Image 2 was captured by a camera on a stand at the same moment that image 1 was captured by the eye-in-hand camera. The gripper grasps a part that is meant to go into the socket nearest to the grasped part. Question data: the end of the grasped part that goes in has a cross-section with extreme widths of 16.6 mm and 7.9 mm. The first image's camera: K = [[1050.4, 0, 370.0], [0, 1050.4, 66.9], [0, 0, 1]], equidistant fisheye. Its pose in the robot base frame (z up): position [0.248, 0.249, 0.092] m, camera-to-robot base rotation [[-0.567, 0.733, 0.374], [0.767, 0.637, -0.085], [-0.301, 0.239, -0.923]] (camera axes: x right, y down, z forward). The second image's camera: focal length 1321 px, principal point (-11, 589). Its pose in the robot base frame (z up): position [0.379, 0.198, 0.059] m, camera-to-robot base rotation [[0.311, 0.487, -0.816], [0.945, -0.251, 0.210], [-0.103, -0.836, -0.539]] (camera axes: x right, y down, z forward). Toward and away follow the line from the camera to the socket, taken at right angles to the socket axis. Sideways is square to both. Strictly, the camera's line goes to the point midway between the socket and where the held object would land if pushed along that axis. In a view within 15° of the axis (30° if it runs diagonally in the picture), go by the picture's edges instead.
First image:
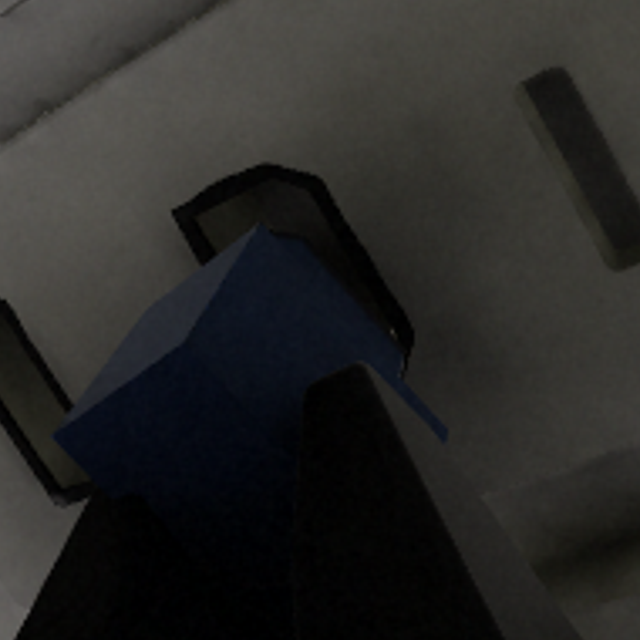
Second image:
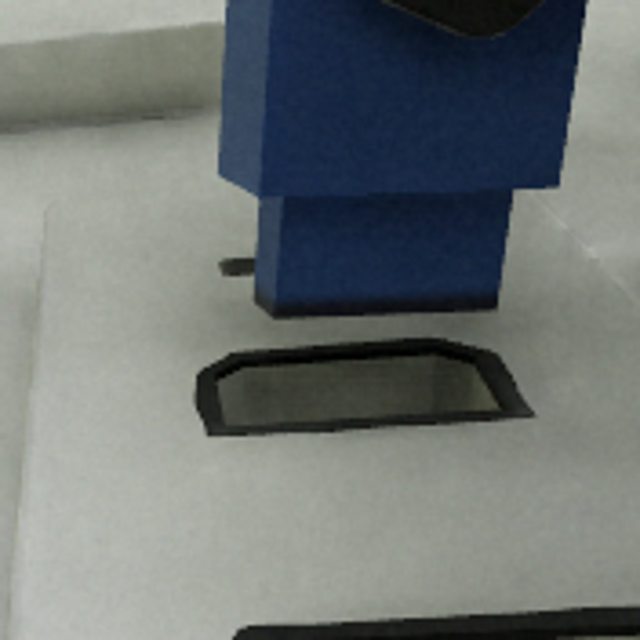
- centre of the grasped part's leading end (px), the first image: (318, 318)
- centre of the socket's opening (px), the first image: (299, 290)
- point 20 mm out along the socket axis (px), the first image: (198, 408)
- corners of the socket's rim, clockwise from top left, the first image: (189, 219), (294, 165), (413, 361), (304, 402)
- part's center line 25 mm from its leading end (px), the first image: (242, 501)
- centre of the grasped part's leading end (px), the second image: (367, 303)
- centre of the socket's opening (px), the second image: (350, 383)
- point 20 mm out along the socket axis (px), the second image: (364, 109)
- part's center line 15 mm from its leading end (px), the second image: (389, 90)
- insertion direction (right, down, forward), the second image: [0.10, 0.84, 0.54]
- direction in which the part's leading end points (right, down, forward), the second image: [0.02, 0.91, 0.42]
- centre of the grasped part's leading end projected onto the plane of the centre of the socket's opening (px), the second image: (364, 364)
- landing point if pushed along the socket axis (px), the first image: (338, 292)

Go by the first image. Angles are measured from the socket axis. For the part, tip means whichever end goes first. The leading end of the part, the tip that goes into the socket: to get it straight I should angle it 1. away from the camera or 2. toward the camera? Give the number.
2

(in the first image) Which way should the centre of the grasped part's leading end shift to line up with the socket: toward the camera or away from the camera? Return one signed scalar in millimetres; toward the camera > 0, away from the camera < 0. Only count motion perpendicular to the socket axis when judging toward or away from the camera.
-2.4

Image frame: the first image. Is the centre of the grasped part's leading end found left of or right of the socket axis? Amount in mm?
right, 2.7 mm

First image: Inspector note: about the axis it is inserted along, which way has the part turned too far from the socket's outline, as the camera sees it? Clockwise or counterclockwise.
counterclockwise

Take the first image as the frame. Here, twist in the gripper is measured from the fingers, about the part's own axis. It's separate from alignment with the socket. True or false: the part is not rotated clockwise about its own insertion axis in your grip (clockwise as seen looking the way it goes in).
True

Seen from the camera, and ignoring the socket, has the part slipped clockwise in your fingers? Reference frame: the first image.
No

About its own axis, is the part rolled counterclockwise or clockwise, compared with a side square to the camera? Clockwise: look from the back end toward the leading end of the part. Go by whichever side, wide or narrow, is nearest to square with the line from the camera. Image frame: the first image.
clockwise

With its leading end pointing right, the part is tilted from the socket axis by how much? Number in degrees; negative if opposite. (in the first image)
-7.1

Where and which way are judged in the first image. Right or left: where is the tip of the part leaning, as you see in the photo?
left

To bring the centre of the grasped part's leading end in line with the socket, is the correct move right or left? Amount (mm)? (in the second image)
left, 0.9 mm
